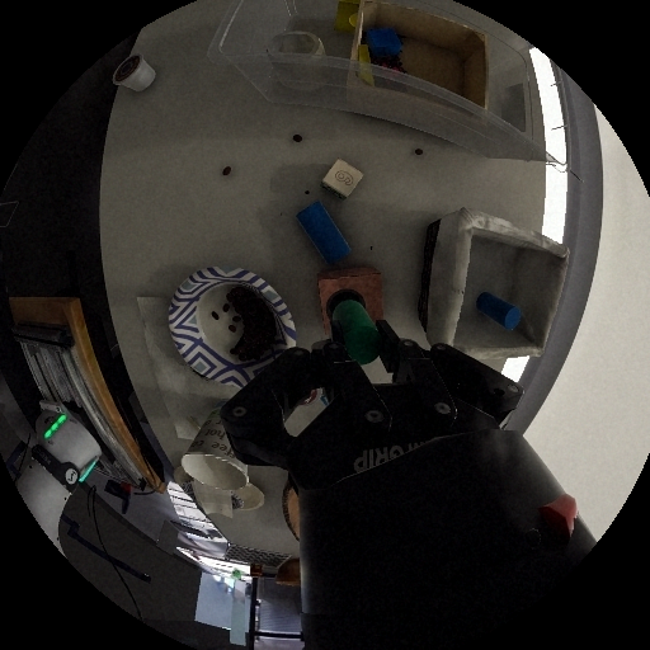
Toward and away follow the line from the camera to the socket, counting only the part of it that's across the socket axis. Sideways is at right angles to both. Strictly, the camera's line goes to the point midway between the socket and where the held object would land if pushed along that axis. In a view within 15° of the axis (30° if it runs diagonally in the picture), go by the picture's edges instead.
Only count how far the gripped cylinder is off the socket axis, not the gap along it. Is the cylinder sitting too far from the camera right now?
No
